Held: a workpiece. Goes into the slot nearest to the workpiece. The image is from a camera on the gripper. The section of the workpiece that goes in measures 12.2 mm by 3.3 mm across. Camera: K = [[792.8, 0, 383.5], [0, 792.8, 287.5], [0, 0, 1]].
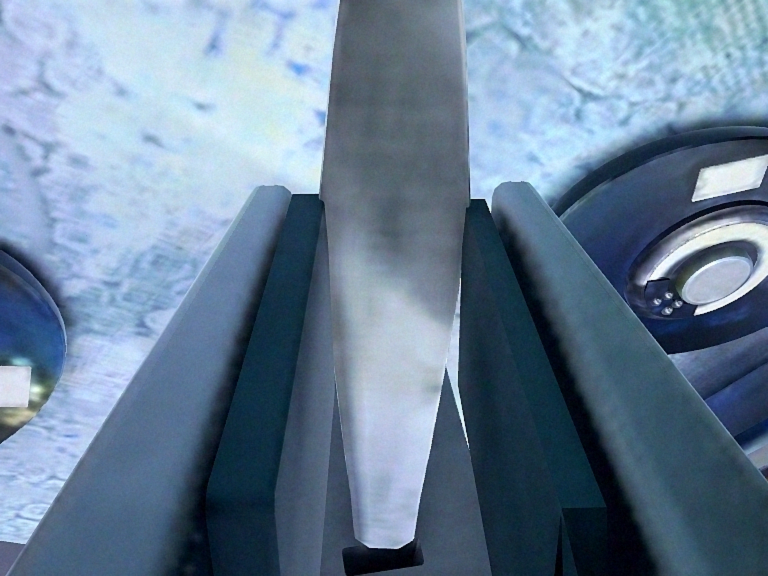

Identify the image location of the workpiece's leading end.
(384, 541)
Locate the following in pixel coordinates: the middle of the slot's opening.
(382, 556)
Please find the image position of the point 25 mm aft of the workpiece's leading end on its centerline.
(386, 465)
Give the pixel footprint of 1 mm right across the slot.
5.8
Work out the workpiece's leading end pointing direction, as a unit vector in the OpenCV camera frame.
[-0.01, 0.66, 0.75]
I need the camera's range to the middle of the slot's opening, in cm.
14.6 cm
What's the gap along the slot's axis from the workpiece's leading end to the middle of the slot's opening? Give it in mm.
10.4 mm
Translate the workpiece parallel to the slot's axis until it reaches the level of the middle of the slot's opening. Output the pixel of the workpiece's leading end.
(380, 565)
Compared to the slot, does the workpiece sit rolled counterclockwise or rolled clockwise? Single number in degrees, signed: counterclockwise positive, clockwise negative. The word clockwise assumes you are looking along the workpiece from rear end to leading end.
-11.8
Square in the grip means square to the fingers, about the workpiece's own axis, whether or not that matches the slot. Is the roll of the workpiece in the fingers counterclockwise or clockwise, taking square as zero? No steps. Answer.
Clockwise
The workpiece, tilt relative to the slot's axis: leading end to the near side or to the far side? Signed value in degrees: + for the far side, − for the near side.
-0.5
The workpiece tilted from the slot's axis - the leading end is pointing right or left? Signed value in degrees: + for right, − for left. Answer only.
3.2
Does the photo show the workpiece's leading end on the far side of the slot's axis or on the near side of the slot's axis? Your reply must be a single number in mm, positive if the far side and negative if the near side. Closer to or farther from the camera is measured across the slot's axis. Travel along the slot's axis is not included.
-1.7
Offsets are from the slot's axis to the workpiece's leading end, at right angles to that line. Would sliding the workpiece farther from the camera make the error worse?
No
